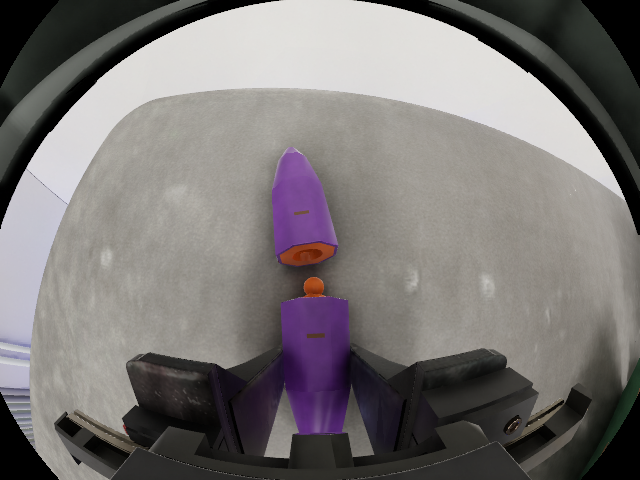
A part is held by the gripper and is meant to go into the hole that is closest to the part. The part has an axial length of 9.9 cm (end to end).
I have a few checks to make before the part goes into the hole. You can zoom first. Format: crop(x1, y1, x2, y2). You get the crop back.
crop(250, 230, 370, 350)
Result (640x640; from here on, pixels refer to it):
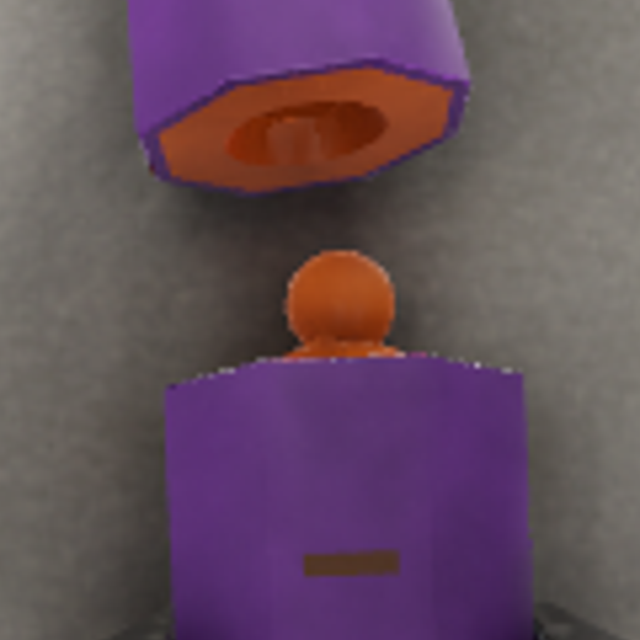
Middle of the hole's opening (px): (306,134)
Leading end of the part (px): (338,253)
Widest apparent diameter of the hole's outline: 158 px
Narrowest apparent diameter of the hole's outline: 56 px
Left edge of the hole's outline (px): (227,147)
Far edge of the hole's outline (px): (311,160)
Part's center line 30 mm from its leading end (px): (350,546)
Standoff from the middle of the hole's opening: 13 mm
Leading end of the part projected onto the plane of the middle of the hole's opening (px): (318,138)
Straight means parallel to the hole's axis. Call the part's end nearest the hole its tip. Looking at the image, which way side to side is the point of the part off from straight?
Right
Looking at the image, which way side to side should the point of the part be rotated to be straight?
Left
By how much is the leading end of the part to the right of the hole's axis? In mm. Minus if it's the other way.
1
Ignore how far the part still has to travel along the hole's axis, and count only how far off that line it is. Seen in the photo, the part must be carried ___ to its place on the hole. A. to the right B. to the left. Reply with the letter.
B
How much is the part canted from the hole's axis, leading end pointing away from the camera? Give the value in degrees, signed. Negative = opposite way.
3
